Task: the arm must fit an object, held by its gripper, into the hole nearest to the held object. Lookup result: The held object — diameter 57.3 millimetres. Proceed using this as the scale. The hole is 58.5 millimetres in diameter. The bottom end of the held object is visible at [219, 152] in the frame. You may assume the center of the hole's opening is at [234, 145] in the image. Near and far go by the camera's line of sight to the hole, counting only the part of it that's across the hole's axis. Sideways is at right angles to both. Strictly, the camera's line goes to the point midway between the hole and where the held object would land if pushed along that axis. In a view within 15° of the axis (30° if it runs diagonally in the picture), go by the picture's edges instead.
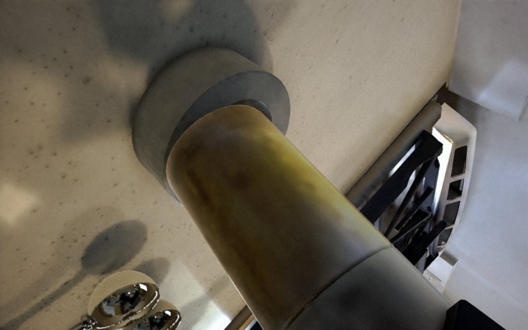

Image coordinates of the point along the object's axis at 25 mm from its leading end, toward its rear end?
[246, 186]

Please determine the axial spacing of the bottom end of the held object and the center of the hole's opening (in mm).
15

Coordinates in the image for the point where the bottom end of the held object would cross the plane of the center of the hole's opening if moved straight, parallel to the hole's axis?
[201, 137]

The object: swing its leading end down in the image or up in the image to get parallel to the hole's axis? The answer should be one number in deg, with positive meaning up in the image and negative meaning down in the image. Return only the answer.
-8

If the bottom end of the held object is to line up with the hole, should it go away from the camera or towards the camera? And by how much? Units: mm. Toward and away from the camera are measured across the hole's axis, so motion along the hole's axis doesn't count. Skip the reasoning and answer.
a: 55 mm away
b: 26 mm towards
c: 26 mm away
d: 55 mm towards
c

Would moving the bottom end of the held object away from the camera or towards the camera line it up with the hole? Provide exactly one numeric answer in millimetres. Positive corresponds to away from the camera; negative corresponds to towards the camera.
26

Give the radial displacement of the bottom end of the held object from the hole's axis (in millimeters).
27
